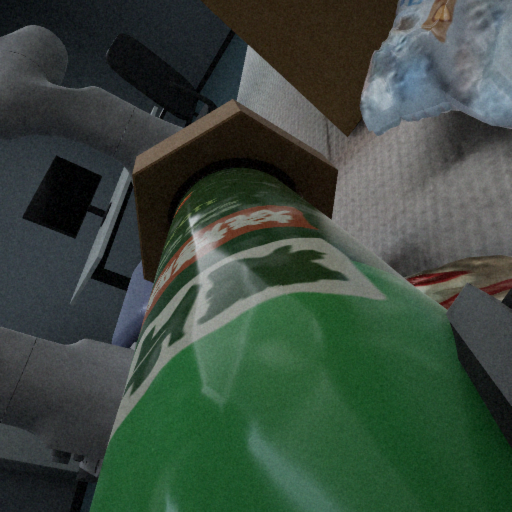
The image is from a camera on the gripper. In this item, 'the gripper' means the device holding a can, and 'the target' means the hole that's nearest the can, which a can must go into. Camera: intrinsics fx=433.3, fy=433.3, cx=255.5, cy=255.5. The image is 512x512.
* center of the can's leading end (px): [239, 234]
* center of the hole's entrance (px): [238, 226]
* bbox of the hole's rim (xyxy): [166, 157, 306, 285]
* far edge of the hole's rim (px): [254, 282]
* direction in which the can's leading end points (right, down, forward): [-0.11, -0.30, 0.95]
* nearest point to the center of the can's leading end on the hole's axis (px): [240, 233]
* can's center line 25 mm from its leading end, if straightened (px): [246, 258]
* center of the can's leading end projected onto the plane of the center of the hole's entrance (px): [237, 227]
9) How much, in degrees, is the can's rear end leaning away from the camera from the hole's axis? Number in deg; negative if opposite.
-13
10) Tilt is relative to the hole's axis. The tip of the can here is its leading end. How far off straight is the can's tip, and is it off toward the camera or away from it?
13°, away from the camera
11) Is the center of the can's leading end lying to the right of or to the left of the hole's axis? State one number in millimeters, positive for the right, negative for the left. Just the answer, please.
-0.6
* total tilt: 13 degrees
